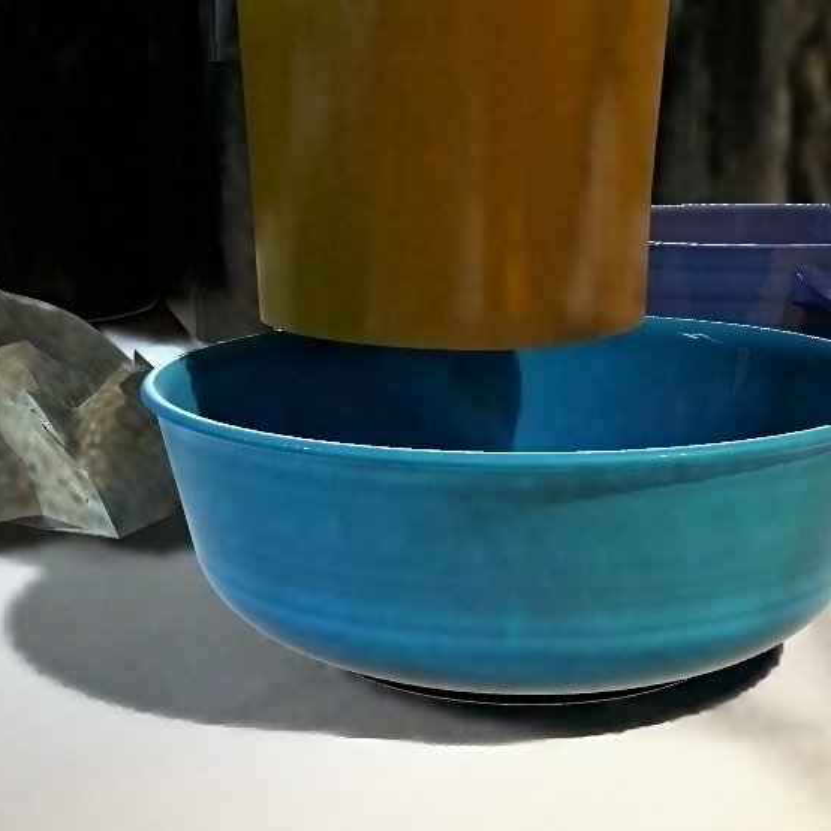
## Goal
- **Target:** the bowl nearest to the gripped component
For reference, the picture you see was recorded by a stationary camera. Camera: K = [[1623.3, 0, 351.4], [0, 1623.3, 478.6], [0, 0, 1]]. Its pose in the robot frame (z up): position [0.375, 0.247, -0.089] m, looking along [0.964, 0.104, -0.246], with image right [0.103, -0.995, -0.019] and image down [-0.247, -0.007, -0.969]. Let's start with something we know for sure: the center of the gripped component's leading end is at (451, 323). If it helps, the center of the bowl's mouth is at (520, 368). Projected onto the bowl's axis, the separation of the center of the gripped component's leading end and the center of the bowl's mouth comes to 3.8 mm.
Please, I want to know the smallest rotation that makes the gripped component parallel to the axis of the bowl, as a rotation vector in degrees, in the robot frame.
[0, -2, 0]
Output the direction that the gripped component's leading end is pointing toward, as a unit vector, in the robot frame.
[-0.03, 0.00, -1.00]
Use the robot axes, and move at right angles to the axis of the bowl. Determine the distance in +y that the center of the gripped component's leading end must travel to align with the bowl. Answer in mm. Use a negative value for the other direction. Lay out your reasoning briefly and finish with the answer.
Move right ≈ 11.1 mm, along [0.02, -1.00, 0.00]
Move away from the camera ≈ -21.9 mm, along [1.00, 0.02, 0.00]
y: 11.1 × -1.0 + -21.9 × 0.02 = -11.5 mm
Answer: -11.5
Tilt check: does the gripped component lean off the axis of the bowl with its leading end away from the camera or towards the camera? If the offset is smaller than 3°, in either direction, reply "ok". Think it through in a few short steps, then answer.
If it were straight, the gripped component would be seen about 81° from end-on
It's seen about 83° from end-on
Its rear end leans 83 - 81 = 2° away from the camera, so its leading end points towards the camera
Answer: ok
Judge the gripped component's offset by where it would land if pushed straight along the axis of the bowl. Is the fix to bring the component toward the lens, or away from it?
Toward the lens, 21.9 mm.
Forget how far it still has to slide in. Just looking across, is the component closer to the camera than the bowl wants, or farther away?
farther away
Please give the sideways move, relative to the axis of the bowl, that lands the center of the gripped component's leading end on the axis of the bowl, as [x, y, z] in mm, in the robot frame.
[-21.6, -11.7, 0.0]
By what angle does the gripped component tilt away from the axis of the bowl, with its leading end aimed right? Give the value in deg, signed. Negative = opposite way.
0
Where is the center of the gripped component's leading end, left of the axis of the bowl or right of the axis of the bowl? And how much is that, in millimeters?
Left, 11.1 mm
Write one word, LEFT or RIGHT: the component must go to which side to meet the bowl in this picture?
RIGHT
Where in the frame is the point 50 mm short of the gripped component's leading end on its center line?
(451, 15)
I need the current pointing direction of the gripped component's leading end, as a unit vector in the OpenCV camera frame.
[0.01, 0.98, 0.22]
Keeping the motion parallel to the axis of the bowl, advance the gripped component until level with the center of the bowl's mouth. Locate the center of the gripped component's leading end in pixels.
(451, 345)
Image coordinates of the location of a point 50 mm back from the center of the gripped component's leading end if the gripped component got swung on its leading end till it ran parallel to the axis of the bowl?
(450, 15)
